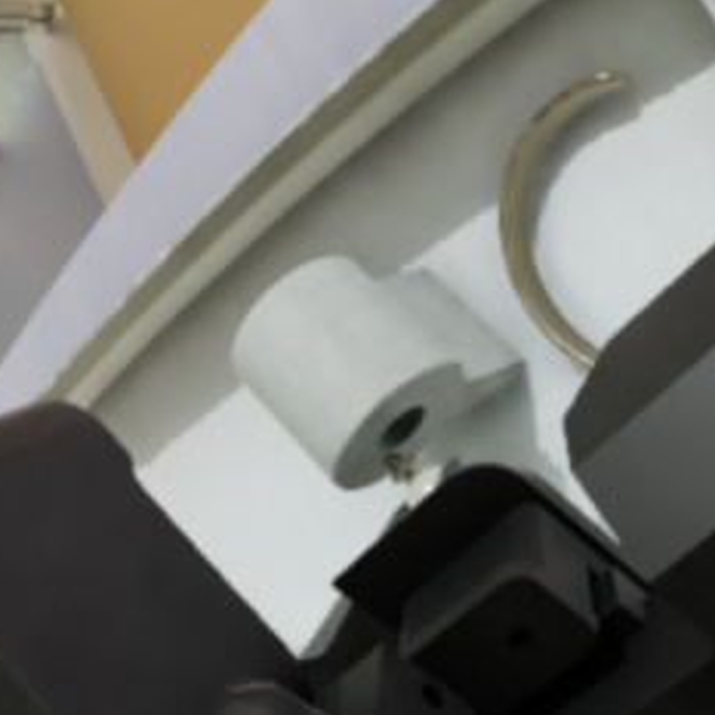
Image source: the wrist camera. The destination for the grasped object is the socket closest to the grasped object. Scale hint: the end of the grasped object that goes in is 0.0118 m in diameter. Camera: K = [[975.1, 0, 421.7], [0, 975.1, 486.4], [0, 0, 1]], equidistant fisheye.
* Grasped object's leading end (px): (387, 456)
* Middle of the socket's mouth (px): (401, 429)
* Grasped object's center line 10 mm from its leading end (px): (424, 486)
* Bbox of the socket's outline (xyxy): [377, 406, 425, 451]
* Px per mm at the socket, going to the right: 4.9
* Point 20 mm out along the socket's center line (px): (466, 497)
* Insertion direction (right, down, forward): [-0.65, -0.69, 0.31]
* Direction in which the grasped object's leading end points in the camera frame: [-0.75, -0.61, 0.26]
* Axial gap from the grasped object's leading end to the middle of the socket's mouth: 1.3 mm
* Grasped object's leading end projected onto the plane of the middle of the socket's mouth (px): (383, 452)
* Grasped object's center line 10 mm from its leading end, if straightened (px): (419, 490)
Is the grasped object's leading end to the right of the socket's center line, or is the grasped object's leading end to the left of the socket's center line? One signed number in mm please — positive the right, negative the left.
-5.9
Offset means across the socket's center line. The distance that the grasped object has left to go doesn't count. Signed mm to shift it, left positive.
-5.9 mm
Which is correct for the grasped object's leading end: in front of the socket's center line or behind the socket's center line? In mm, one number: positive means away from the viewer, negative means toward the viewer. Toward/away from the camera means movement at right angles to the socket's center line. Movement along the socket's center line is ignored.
2.6
